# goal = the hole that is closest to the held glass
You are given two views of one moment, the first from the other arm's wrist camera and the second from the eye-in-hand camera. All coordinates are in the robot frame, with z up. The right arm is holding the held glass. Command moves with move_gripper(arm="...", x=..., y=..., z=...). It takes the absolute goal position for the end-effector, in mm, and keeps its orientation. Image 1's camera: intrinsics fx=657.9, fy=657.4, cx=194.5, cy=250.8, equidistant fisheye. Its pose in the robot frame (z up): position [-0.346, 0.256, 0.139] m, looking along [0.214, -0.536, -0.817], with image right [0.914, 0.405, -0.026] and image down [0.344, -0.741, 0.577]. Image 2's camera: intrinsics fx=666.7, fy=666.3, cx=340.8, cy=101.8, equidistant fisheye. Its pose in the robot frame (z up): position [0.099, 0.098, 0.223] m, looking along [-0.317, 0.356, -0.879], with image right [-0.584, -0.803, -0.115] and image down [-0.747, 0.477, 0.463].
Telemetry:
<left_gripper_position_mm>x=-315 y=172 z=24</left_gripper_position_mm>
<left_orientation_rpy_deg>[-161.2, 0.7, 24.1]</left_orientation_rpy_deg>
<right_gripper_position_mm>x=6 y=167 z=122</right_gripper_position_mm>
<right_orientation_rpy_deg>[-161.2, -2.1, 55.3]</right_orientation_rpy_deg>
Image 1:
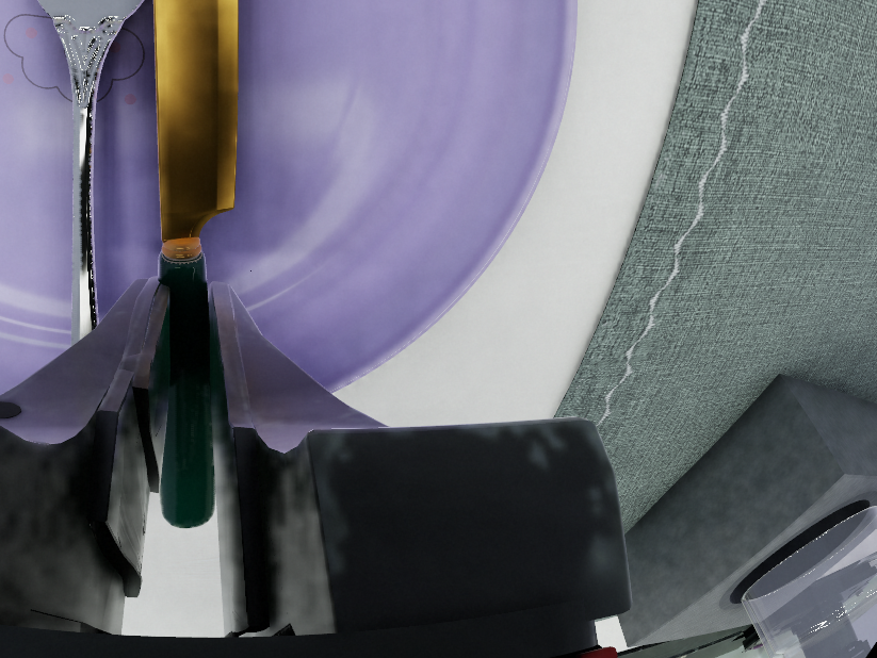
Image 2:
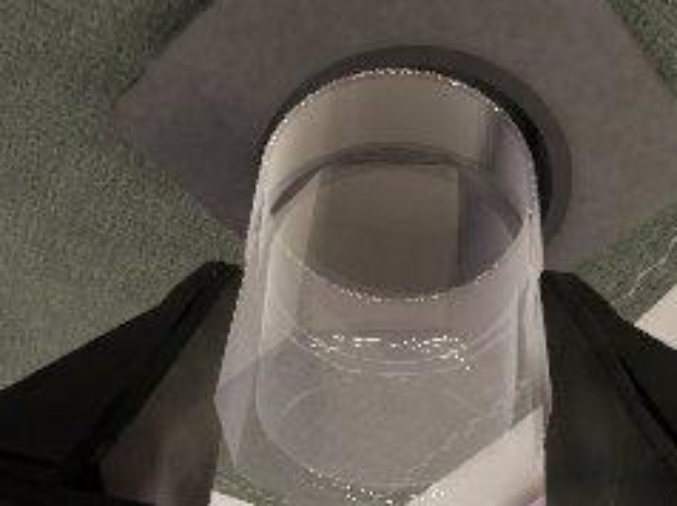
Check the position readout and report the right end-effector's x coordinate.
6 mm
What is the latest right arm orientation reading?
[-161.2, -2.1, 55.3]
